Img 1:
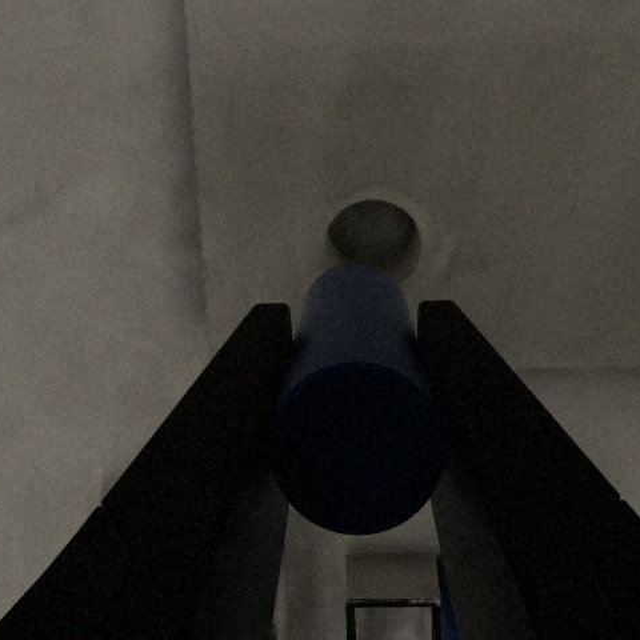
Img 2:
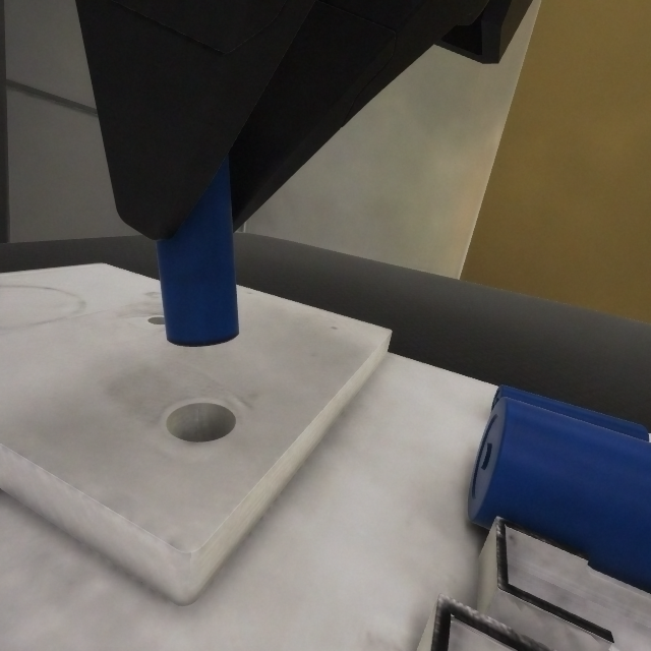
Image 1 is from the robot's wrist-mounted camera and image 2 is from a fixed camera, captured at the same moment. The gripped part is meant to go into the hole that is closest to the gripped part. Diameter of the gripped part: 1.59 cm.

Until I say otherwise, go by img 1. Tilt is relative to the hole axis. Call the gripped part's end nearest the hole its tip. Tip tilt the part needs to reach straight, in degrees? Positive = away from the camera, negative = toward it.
-11°
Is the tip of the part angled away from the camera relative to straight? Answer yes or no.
yes
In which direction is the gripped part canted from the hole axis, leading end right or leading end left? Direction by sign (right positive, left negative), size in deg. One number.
0
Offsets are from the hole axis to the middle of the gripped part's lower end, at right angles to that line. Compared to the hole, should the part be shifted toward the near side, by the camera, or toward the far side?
Toward the near side, 2 mm.
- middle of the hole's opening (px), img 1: (372, 246)
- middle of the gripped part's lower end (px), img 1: (355, 315)
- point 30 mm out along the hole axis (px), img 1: (377, 318)
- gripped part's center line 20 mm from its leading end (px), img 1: (355, 355)
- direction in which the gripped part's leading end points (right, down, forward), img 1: [0.04, -0.02, 1.00]
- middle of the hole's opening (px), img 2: (201, 420)
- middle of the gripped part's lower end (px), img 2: (204, 336)
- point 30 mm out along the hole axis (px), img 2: (209, 312)
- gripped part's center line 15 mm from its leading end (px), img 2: (198, 271)
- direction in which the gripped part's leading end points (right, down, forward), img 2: [0.00, 0.97, 0.26]
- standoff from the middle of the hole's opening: 25 mm
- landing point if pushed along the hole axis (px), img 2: (197, 428)
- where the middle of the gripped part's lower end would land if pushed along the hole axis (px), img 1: (354, 255)
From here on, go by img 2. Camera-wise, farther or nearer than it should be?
Nearer
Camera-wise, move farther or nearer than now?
Farther
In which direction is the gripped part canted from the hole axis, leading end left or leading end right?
right
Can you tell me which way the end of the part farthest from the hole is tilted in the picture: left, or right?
Left
